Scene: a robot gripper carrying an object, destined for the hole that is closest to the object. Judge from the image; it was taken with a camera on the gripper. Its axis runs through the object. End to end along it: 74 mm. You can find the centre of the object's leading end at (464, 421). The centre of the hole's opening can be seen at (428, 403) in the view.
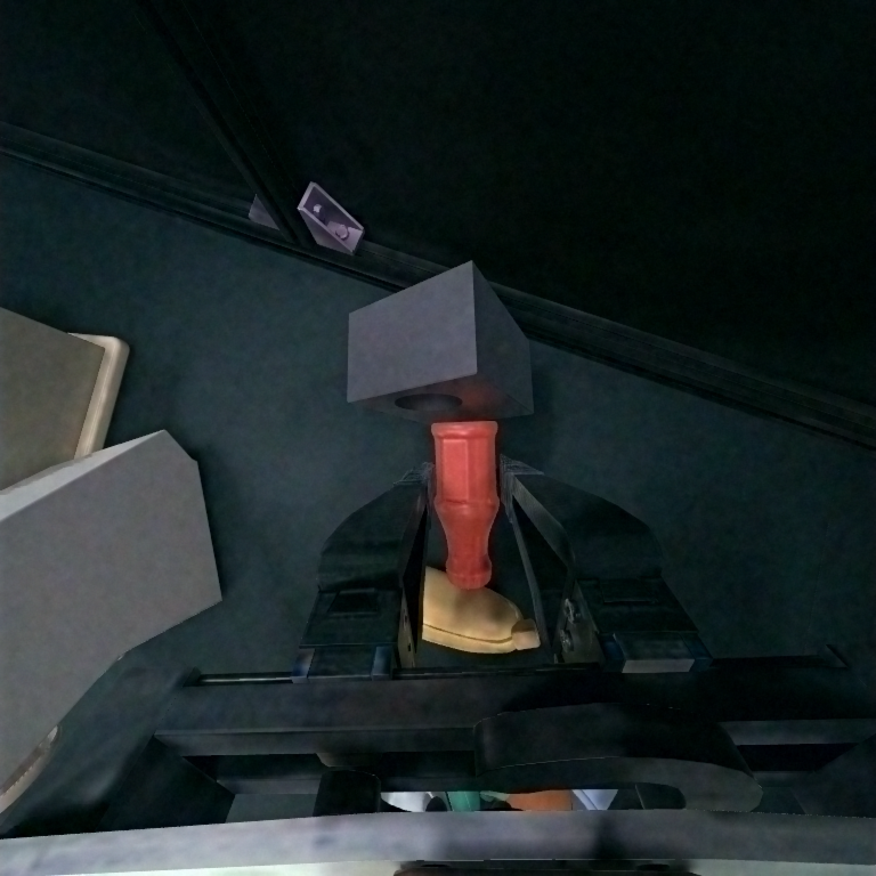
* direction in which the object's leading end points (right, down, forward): [-0.04, -1.00, -0.05]
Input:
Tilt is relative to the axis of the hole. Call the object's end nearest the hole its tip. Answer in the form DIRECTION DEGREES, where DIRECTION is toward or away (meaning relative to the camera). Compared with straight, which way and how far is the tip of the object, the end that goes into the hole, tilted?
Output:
toward 12
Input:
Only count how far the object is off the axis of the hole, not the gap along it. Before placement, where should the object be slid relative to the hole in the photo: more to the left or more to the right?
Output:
It should be slid more to the left.
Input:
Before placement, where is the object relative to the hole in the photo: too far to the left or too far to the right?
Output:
It's too far to the right.
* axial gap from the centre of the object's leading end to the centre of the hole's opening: 9 mm
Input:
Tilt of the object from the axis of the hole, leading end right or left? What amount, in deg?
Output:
left, 1°
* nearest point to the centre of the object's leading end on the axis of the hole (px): (429, 423)
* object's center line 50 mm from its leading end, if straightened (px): (468, 534)
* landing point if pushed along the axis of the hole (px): (463, 401)
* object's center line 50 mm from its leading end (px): (467, 528)
